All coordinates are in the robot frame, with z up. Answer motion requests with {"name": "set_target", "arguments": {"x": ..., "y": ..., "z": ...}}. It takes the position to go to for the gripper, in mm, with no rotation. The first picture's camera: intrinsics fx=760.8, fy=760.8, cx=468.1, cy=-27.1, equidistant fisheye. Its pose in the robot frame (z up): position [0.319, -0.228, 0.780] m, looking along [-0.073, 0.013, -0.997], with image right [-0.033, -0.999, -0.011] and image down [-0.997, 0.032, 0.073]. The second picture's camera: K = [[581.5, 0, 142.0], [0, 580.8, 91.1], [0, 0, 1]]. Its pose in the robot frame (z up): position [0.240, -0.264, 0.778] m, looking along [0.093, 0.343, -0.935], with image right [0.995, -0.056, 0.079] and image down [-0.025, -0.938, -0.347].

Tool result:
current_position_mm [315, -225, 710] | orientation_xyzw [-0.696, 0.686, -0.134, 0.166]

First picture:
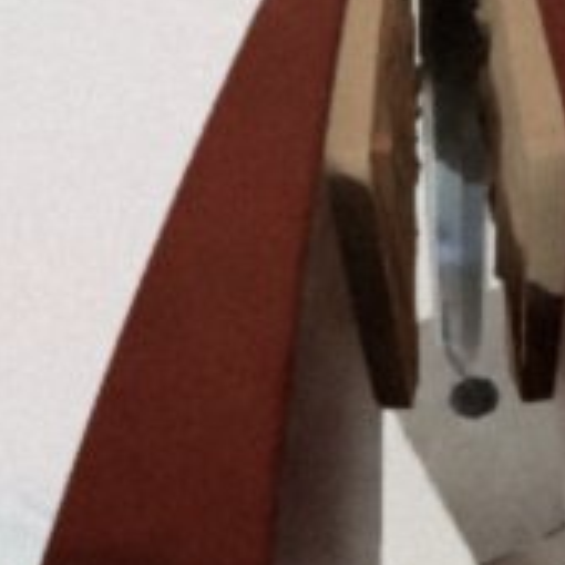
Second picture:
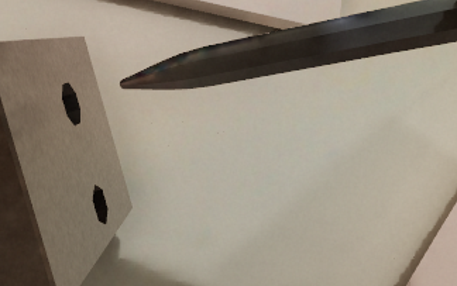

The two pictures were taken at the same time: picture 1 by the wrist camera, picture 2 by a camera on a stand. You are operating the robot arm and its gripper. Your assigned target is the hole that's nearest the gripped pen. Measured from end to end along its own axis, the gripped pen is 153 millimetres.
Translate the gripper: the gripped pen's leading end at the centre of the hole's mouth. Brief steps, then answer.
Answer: Now at [315, -225, 710]
Move by [-10, -1, -7]
x: 315 - 10 = 305
y: -225 - 1 = -226
z: 710 - 7 = 703
=> {"name": "set_target", "arguments": {"x": 305, "y": -226, "z": 703}}
